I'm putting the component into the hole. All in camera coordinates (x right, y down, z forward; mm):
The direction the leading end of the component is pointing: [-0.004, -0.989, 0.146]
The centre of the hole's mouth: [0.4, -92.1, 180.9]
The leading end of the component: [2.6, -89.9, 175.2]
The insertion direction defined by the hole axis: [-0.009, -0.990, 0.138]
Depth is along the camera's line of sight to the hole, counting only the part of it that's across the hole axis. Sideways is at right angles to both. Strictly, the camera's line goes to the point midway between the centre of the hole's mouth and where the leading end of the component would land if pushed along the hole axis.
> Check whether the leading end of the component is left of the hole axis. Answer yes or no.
No
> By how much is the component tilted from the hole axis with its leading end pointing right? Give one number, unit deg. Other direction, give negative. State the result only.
0
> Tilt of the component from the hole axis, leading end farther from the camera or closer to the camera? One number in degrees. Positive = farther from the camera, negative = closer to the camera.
0
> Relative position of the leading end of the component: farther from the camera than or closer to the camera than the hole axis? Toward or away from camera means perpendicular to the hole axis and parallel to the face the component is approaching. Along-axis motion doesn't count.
Closer
